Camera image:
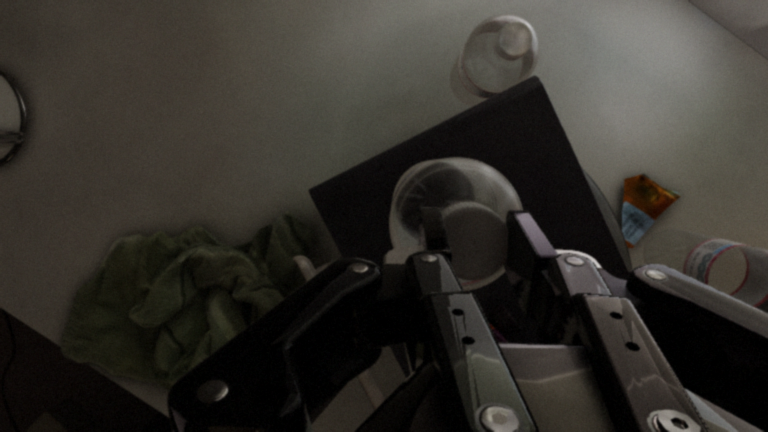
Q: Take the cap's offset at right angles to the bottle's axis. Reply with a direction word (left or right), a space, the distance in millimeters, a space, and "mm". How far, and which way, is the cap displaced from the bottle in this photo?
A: left 1.7 mm

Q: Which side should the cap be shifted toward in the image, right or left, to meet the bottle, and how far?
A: Right, 1.7 mm

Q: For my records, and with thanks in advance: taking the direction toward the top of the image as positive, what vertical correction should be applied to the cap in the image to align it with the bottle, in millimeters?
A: -1.5 mm

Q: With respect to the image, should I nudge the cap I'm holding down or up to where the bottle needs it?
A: down

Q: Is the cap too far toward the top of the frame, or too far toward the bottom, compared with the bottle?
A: Too far toward the top
